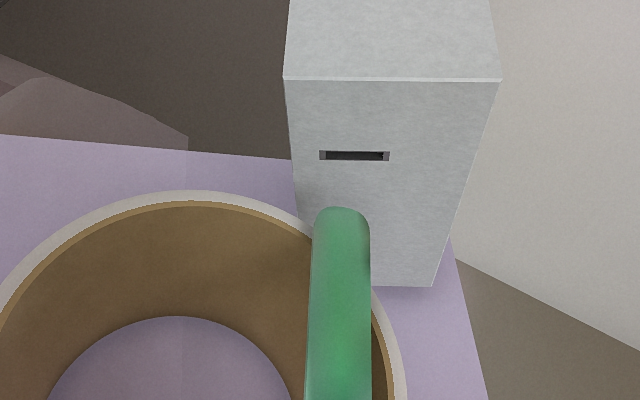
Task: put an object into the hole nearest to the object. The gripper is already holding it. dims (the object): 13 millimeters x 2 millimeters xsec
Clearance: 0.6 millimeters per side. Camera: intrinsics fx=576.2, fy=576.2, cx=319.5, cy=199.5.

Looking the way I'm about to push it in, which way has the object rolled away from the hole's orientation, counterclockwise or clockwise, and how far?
Clockwise, 14°.

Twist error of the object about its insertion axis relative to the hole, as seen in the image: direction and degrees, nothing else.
clockwise 14°

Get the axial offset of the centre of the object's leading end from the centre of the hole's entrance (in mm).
16 mm

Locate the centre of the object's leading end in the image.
[341, 209]

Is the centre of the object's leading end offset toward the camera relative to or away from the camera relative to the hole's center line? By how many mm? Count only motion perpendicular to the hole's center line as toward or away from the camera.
0 mm

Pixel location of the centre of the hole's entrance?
[354, 155]

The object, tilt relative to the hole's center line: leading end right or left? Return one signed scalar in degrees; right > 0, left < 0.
0

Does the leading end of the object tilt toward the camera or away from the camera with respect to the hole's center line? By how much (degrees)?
0°

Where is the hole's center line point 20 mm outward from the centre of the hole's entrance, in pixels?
[353, 225]

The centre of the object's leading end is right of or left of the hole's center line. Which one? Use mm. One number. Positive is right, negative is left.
-3

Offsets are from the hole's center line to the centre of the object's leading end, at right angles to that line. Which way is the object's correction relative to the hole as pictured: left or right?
Right

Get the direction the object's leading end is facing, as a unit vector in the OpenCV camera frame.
[0.04, -0.84, 0.54]

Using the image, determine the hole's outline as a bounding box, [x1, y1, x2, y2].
[325, 151, 383, 160]

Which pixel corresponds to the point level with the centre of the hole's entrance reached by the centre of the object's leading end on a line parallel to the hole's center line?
[342, 154]
